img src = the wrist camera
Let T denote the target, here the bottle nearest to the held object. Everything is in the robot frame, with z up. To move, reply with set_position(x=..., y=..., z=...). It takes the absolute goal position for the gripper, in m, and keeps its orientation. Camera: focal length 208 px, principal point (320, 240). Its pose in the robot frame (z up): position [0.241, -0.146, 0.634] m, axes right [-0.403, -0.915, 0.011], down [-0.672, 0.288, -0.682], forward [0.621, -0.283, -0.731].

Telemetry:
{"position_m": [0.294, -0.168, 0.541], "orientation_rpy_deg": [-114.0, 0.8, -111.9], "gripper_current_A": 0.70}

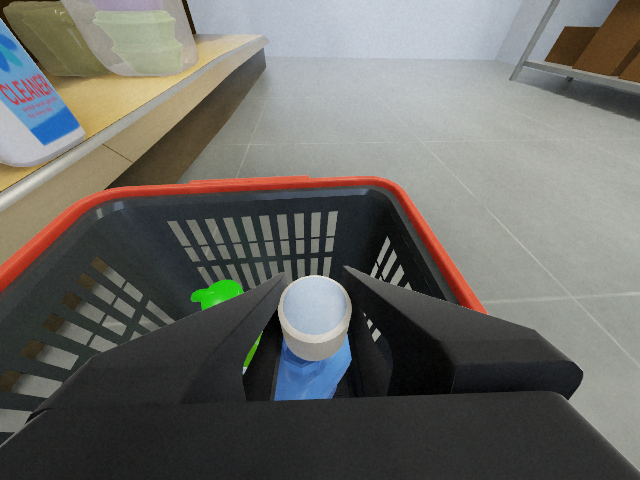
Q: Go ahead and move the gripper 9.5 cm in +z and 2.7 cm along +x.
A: set_position(x=0.321, y=-0.168, z=0.636)
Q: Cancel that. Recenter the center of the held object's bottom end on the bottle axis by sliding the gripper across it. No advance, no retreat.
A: set_position(x=0.295, y=-0.161, z=0.541)
